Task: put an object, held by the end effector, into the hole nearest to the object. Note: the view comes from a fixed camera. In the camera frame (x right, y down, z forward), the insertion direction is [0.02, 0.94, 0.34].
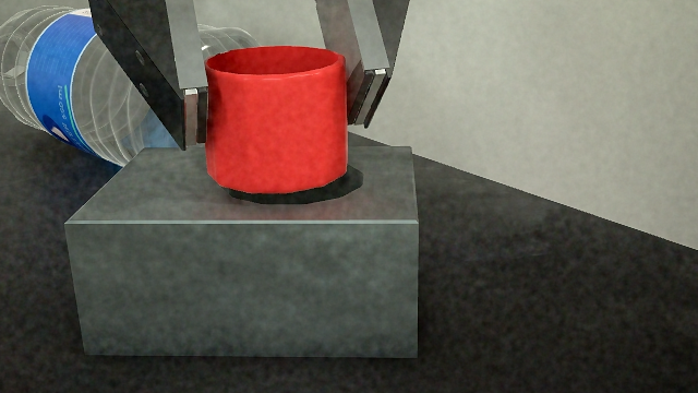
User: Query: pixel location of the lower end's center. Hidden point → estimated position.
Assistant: (278, 169)

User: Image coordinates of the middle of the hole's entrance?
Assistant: (293, 179)

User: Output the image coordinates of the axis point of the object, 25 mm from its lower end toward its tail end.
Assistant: (273, 73)

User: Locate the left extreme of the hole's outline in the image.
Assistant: (220, 183)

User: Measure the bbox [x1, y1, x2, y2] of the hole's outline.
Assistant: [221, 158, 363, 204]

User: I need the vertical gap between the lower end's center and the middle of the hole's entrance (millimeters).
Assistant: 3.2 mm

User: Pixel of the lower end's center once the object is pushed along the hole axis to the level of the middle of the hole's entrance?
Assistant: (279, 181)

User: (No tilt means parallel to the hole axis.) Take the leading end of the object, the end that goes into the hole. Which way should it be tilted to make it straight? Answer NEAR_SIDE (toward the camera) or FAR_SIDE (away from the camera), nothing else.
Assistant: NEAR_SIDE

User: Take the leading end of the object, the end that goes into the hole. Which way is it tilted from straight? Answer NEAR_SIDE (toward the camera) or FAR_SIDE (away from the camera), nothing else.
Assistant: FAR_SIDE

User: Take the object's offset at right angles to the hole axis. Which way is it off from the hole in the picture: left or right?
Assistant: Left

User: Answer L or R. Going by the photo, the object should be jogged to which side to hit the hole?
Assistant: R
